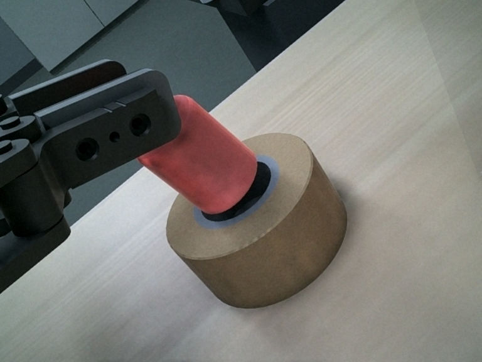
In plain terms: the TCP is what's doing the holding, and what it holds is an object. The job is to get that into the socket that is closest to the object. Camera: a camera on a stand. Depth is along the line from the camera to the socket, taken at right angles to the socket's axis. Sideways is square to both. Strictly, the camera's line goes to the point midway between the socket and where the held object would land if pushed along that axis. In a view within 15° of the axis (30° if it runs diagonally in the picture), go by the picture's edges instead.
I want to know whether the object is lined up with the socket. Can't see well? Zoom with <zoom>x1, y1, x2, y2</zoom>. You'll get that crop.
<zoom>160, 90, 340, 270</zoom>
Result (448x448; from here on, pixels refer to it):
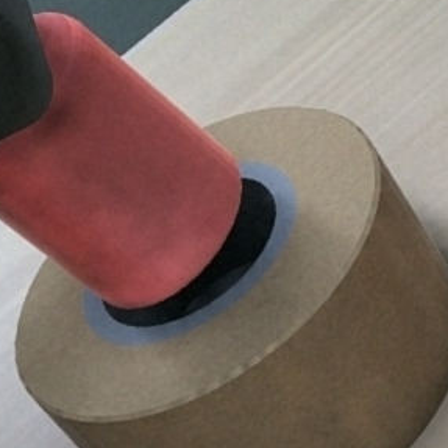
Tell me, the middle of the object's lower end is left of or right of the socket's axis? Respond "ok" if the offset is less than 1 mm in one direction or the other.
ok
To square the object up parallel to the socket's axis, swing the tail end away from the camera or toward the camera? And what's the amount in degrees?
4° away
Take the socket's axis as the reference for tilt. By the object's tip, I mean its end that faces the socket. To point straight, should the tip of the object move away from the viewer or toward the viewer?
toward
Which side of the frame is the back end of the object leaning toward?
Left
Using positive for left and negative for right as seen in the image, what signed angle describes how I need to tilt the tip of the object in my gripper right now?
11°
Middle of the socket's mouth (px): [187, 249]
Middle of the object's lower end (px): [167, 226]
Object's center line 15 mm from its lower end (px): [100, 172]
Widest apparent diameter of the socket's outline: 202 px
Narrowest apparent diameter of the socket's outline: 108 px
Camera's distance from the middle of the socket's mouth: 20.7 cm
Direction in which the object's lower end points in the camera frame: [0.63, 0.52, 0.58]
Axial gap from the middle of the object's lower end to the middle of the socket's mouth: 5.5 mm
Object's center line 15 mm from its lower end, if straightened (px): [113, 155]
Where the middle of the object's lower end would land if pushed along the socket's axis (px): [186, 251]
